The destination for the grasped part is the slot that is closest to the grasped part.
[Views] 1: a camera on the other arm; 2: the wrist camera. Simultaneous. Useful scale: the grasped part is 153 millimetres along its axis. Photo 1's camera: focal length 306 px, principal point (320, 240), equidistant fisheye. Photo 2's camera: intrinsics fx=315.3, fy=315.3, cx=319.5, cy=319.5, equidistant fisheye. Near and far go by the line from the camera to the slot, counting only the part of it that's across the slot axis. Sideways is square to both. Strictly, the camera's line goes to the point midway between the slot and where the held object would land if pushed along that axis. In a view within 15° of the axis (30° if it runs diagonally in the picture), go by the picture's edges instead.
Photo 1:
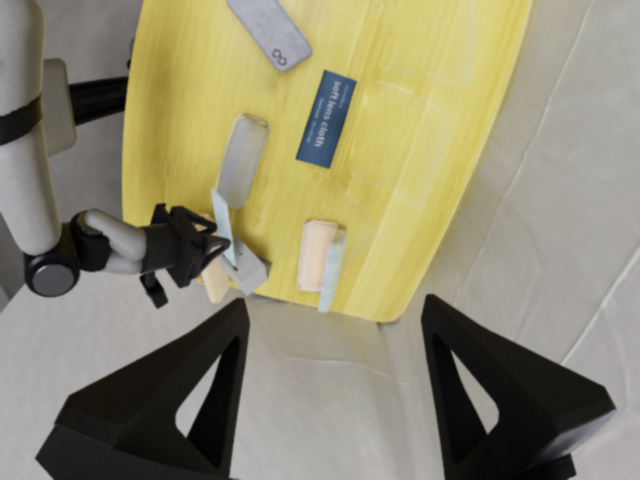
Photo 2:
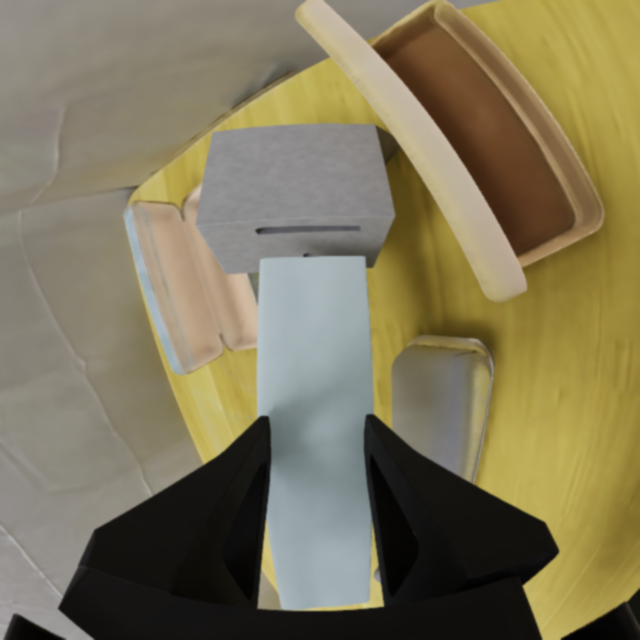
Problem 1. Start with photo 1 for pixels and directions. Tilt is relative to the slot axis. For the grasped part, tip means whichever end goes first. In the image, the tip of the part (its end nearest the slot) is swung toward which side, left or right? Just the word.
left
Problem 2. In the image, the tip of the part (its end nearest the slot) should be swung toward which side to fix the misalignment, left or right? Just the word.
right
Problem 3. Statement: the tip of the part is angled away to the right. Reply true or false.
false
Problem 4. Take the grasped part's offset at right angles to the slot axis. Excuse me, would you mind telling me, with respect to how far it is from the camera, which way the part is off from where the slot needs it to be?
Too far from the camera
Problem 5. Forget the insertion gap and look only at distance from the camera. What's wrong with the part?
Too far from the camera.
